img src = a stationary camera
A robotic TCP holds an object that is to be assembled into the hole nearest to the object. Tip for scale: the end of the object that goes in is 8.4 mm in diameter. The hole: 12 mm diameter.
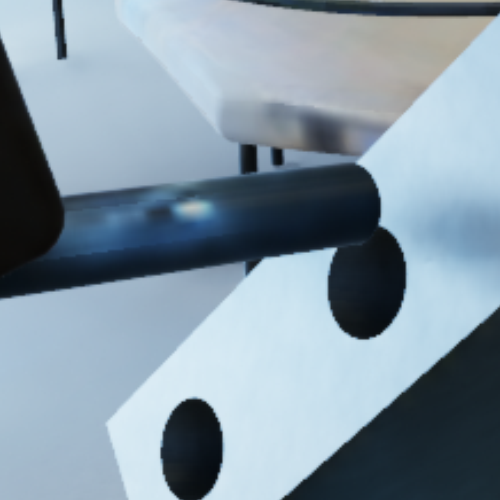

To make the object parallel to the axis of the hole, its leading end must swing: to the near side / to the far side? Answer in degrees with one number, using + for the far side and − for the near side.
2
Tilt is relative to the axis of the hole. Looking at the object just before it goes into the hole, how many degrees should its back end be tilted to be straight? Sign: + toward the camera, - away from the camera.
+2°
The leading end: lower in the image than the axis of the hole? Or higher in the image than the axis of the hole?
Higher
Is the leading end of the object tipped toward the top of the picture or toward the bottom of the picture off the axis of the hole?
Up
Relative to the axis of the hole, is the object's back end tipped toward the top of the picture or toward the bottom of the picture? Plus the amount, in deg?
Down, 13°
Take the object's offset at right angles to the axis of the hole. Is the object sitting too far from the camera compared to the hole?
No
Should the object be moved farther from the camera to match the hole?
Yes
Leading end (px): (356,202)
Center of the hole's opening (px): (365,281)
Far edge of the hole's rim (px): (328,274)
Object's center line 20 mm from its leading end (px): (193,224)
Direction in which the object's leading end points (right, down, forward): [0.81, -0.09, 0.58]
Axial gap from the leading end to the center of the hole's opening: 4.4 mm
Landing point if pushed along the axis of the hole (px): (387,208)
